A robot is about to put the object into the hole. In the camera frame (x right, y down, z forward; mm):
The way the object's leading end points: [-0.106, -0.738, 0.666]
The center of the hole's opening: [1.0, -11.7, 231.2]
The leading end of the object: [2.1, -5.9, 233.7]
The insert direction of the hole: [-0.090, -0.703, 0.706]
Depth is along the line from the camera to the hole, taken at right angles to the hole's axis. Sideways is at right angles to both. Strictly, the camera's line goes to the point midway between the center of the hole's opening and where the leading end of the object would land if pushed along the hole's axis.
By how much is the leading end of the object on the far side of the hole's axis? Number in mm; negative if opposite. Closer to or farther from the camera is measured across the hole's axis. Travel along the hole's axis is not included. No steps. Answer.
6.0

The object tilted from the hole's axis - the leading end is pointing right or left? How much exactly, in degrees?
Left, 1 degree

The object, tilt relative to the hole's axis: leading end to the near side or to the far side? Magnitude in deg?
Near side, 3 degrees
